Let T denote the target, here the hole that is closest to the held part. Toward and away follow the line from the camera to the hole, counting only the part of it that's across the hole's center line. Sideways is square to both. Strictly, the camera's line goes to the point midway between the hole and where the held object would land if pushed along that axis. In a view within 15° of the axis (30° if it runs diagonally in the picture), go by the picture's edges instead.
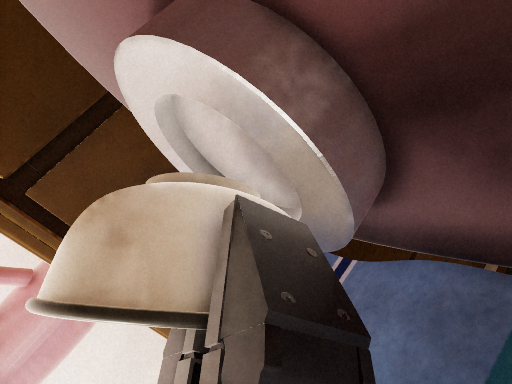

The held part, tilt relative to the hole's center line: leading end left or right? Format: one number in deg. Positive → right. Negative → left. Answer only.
-31
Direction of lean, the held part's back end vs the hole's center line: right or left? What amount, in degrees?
31 degrees right
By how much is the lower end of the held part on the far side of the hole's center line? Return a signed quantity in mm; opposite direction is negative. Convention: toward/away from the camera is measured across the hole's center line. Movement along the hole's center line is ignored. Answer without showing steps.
+2
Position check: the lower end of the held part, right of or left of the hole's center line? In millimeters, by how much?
1 mm right
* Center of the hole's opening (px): [224, 168]
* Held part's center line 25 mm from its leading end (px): [197, 250]
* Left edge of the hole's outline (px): [154, 108]
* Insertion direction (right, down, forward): [0.58, -0.74, 0.35]
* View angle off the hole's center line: 70 degrees
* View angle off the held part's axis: 72 degrees
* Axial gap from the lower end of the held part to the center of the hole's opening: 15 mm
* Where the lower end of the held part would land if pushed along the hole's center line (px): [225, 170]
